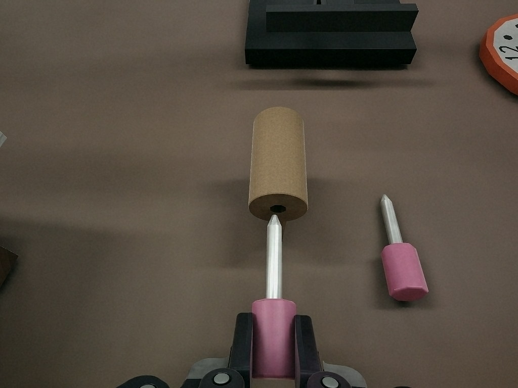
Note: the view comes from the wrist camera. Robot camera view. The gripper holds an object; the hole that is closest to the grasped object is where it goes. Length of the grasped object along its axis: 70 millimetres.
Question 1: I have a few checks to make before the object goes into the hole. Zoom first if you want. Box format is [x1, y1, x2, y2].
[240, 180, 350, 290]
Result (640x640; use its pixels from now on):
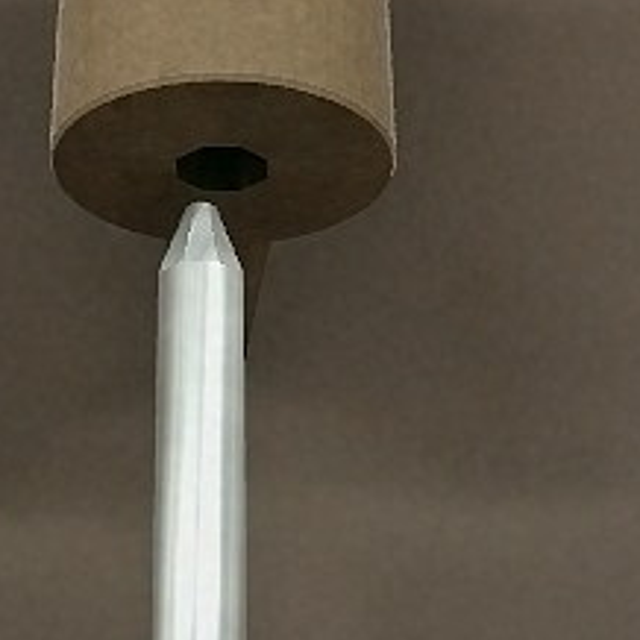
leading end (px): (201, 206)
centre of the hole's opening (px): (221, 169)
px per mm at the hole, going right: 11.4
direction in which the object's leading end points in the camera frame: [0.03, -0.85, 0.53]
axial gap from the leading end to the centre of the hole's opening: 4.9 mm
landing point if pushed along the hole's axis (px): (201, 156)
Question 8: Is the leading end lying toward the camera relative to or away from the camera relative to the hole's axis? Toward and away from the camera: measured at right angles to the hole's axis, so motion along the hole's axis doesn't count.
toward
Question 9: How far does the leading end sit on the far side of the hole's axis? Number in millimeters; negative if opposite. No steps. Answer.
-2.2
